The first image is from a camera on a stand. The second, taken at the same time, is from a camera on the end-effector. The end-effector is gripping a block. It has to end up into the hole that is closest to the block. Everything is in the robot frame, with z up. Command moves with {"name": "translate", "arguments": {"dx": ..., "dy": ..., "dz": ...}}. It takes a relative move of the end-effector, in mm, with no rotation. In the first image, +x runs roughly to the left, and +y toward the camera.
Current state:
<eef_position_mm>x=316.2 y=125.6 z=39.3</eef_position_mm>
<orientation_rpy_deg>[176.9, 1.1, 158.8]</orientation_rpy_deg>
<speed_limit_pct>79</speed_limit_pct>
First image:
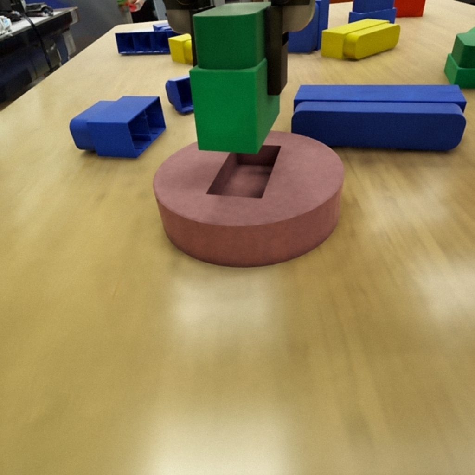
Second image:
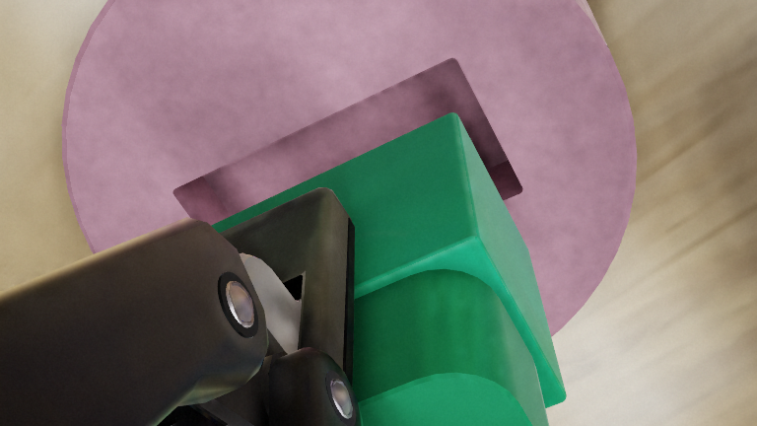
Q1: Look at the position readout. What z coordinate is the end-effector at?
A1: 39.3
